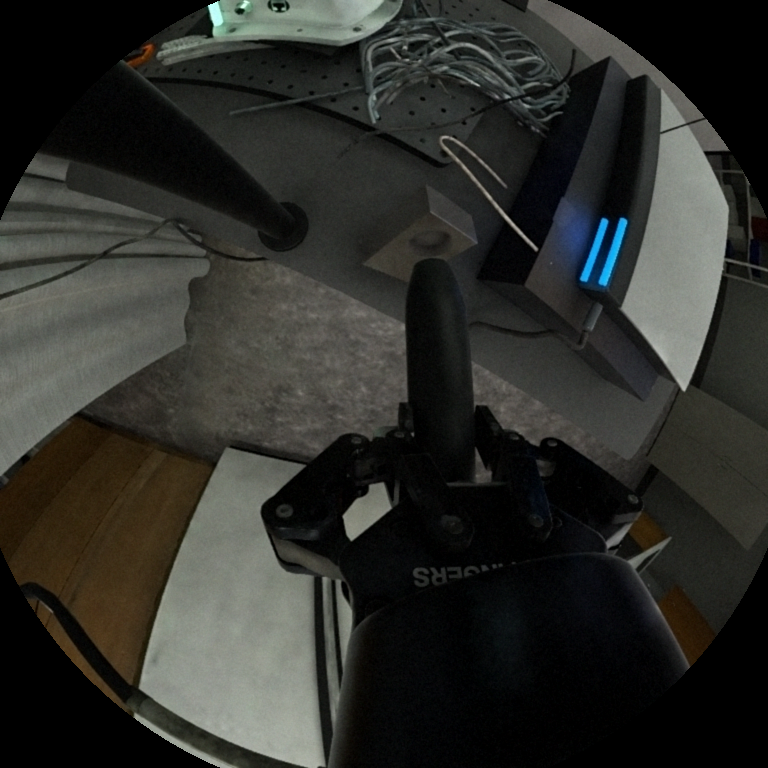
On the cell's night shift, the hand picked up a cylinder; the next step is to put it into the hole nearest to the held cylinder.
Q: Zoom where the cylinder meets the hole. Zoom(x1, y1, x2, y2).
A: zoom(280, 180, 590, 490)
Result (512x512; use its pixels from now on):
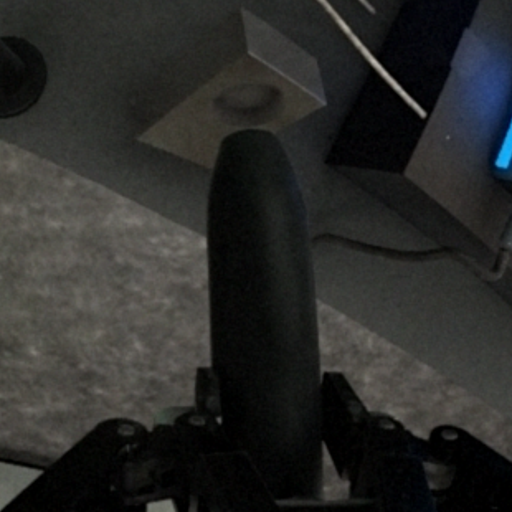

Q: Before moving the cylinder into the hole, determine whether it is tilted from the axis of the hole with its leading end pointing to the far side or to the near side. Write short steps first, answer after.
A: If it were straight, the cylinder would be seen about 56° from end-on
It's seen about 60° from end-on
Its tail end leans 60 - 56 = 4° to the far side, so its leading end points to the near side
Final answer: near side

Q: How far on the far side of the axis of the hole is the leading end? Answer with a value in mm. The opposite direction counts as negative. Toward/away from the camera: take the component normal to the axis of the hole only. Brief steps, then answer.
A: Leading end at x=249, y=142, hole at x=248, y=105
Gap along the axis ≈ 25.2 mm
Pushed straight in, it lands at x=244, y=94
Its miss has a component of 10.6 px to the near side
Scale that way ≈ 1.41 px/mm
Offset = 10.6 / 1.41 = 7.5 mm
Final answer: -7.5

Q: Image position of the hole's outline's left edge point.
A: x=210, y=108

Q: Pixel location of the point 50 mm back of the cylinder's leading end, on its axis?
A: x=260, y=260

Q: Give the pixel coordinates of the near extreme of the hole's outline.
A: x=245, y=80

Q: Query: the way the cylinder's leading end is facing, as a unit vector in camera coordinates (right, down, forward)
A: [-0.03, -0.99, 0.12]

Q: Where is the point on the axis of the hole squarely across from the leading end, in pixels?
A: x=253, y=151

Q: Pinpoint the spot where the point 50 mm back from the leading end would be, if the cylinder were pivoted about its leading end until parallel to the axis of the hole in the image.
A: x=260, y=257
